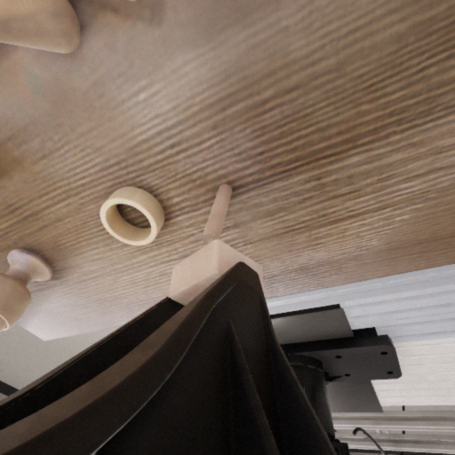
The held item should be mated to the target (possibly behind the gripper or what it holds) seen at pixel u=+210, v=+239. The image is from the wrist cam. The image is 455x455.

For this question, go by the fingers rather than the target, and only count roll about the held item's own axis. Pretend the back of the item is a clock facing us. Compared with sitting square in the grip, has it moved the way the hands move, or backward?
It has moved backward, 7°.

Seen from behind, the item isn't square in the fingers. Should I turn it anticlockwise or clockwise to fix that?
clockwise

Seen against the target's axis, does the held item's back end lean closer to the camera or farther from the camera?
Farther

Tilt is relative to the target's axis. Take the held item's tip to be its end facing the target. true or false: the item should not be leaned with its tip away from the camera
false

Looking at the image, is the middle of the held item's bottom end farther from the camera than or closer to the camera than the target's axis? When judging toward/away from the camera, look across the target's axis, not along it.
Farther

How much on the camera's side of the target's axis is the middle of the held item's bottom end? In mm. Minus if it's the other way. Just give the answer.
-1.8

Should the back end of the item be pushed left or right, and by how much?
Left, 10°

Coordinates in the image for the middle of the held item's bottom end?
(217, 267)

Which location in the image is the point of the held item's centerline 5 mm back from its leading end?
(217, 276)

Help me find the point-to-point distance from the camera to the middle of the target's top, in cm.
12.5 cm

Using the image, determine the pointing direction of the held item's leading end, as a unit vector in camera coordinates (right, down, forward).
[0.01, -0.74, 0.67]

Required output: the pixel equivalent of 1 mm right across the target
2.0

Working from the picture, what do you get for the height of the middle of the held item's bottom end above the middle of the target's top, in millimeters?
14.3 mm

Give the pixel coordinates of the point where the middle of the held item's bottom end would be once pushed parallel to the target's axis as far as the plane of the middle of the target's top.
(222, 245)
